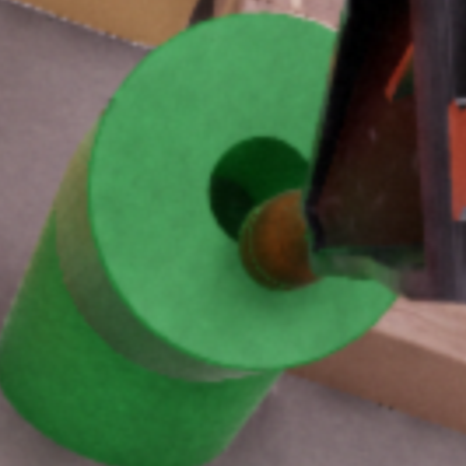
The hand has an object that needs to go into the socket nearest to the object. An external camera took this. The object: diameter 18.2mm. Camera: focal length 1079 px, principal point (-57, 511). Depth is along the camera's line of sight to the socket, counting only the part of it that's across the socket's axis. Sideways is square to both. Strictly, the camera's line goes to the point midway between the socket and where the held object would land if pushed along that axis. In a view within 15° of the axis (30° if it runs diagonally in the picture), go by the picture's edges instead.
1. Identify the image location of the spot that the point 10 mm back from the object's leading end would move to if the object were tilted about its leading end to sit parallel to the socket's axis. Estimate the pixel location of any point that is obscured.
(303, 236)

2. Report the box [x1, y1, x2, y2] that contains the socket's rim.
[208, 136, 315, 248]

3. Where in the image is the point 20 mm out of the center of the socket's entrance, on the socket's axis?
(304, 166)

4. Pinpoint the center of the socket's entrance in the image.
(262, 192)

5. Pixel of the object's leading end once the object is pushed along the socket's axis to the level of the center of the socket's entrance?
(279, 247)

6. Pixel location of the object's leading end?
(282, 245)

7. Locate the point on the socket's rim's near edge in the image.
(214, 218)

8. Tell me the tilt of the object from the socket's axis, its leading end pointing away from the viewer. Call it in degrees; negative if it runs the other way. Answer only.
0.0

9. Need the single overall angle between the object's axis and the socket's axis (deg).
0.3°
